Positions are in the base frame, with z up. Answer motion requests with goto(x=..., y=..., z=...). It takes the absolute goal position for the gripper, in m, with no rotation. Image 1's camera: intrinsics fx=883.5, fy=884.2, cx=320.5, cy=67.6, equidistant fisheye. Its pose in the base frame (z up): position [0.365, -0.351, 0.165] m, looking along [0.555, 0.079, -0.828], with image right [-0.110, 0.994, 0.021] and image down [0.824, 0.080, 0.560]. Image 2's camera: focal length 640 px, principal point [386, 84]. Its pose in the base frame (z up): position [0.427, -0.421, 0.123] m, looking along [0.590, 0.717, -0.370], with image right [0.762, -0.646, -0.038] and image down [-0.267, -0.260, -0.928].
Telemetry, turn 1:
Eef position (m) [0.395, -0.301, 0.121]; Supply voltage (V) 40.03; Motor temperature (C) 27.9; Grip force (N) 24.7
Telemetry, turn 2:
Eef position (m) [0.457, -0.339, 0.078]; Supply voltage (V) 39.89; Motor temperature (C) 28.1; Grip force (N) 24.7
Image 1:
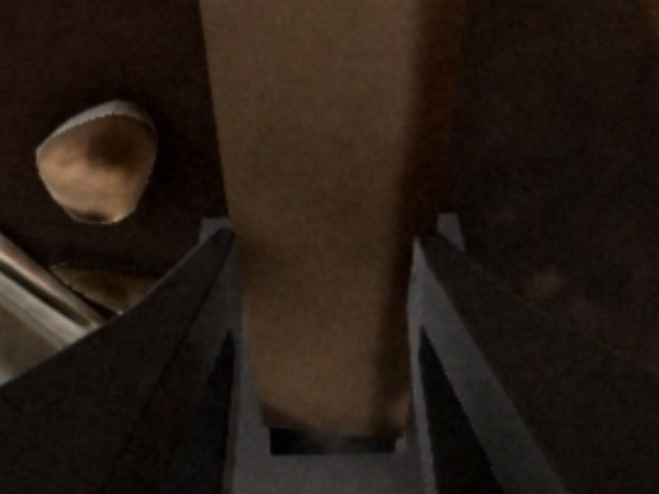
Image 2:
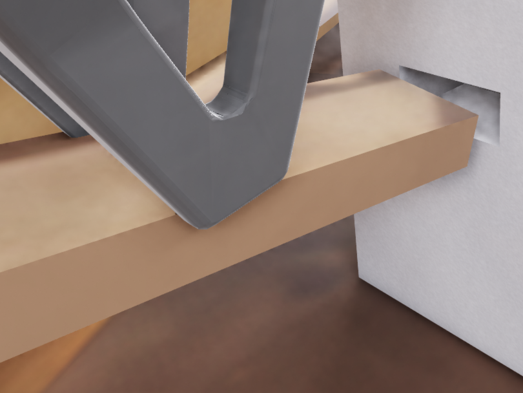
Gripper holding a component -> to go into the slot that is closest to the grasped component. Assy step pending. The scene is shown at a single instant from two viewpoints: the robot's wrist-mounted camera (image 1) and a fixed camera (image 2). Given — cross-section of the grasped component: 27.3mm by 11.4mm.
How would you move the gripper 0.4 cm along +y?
goto(x=0.457, y=-0.335, z=0.078)

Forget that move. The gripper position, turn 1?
[0.395, -0.301, 0.121]

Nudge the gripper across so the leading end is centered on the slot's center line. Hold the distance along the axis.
goto(x=0.457, y=-0.339, z=0.078)
